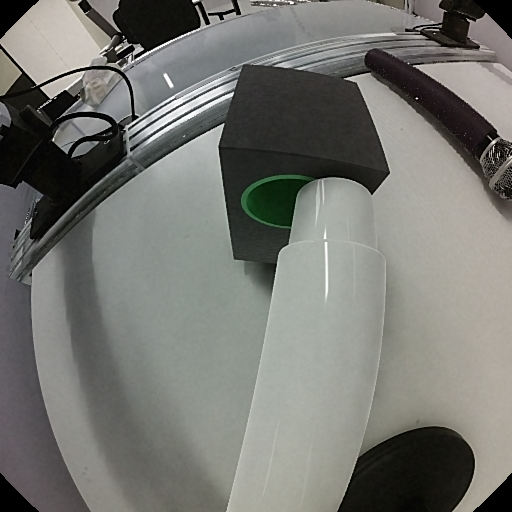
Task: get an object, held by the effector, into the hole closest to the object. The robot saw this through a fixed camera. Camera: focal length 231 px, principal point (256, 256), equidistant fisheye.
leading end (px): (334, 199)
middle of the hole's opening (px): (291, 206)
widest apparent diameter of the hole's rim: 90 px
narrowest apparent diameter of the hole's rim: 48 px
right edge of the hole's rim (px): (336, 206)
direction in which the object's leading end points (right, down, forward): [0.17, -0.94, 0.30]
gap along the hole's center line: 1.9 mm
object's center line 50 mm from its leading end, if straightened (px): (335, 365)
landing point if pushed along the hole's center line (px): (334, 195)
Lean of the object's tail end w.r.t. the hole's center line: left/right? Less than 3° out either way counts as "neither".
left
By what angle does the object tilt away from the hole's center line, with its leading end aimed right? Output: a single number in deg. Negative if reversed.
5
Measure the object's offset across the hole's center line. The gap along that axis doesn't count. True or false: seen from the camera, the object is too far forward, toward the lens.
True
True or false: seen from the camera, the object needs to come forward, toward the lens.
False
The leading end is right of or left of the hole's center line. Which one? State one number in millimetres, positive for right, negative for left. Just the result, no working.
15.1
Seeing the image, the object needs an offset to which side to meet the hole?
The left
